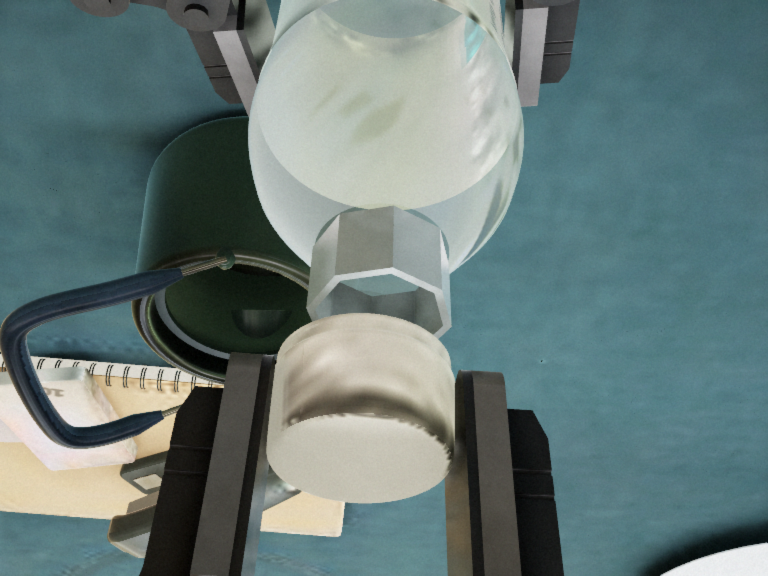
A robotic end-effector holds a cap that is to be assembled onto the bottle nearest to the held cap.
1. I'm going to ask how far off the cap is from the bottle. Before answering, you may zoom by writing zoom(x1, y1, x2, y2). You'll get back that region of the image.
zoom(260, 210, 560, 510)
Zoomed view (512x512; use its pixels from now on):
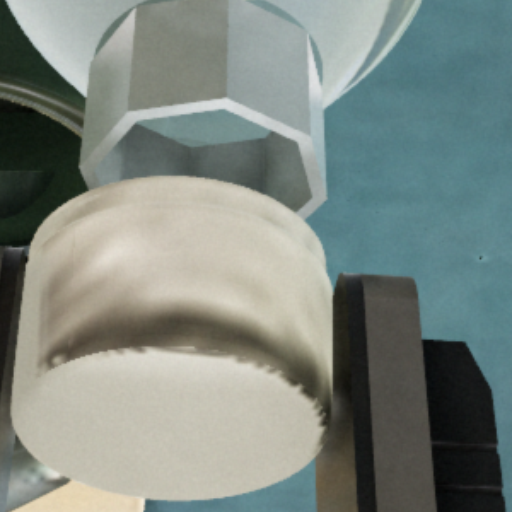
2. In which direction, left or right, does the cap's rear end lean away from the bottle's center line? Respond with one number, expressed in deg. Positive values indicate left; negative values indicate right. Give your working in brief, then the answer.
Leading end at [177, 265]
10 mm back along its center line: [174, 350]
If it were straight, that would be at [173, 347]
The difference has a component of 0.9 px right
At about 10.34 px/mm, that's 0.9 / 10.34 = 0.1 mm
Its rear end leans asin(0.1 / 10) = 1° that way, so its leading end points left
So: -1
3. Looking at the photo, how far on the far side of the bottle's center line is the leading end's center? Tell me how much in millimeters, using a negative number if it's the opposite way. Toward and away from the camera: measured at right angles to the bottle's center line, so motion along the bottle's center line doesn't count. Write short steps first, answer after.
Leading end at [177, 265], bottle at [204, 184]
Gap along the axis ≈ 7.5 mm
Pushed straight on, it lands at [180, 208]
Its miss has a component of 24.8 px away from the camera
Scale that way ≈ 6.22 px/mm
Offset = 24.8 / 6.22 = 4.0 mm
So: +4.0
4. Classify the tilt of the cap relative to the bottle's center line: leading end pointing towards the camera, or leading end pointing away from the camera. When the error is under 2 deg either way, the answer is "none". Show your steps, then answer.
Leading end at [177, 265]
10 mm back along its center line: [174, 350]
If it were straight, that would be at [173, 347]
The difference has a component of 2.7 px away from the camera
At about 5.88 px/mm, that's 2.7 / 5.88 = 0.5 mm
Its rear end leans asin(0.5 / 10) = 3° that way, so its leading end points towards the camera
So: Towards
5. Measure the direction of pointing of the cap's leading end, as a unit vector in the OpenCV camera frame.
[0.02, -0.77, 0.64]
